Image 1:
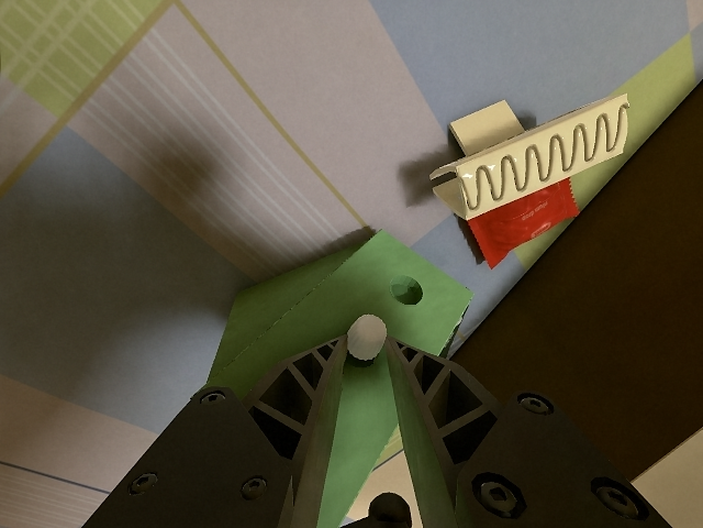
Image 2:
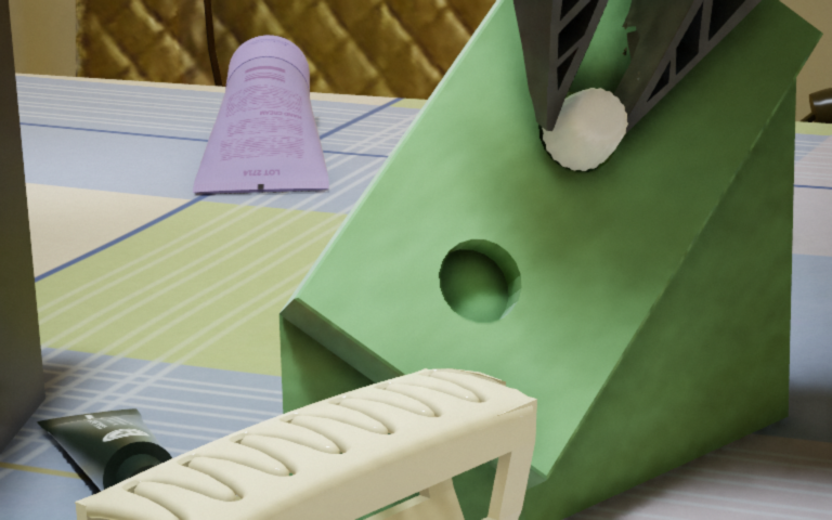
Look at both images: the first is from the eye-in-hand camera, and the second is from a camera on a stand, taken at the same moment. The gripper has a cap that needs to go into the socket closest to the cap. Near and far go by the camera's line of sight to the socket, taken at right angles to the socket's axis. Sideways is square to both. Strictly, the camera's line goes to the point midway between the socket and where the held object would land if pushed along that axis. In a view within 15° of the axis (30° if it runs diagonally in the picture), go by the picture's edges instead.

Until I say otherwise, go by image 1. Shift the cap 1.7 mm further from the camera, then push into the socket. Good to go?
Not yet. That move goes the wrong way. Shift the cap 1.7 mm nearer to the camera. Then push it straight in.
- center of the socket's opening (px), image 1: x=359, y=346
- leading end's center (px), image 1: x=363, y=341
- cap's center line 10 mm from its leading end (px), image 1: x=369, y=331
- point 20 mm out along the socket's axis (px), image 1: x=371, y=326
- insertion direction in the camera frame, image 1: [-0.20, 0.60, 0.78]
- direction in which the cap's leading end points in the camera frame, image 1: [-0.20, 0.61, 0.77]
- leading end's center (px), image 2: x=577, y=135
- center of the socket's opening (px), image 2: x=578, y=131
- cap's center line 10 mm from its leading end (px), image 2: x=594, y=121
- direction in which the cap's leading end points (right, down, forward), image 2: [-0.28, 0.23, 0.93]
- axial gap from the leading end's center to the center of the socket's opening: 2.1 mm
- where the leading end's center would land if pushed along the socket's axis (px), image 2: x=574, y=138
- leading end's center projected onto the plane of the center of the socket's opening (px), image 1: x=362, y=343
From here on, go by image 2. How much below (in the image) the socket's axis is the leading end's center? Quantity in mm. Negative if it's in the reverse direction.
1.4
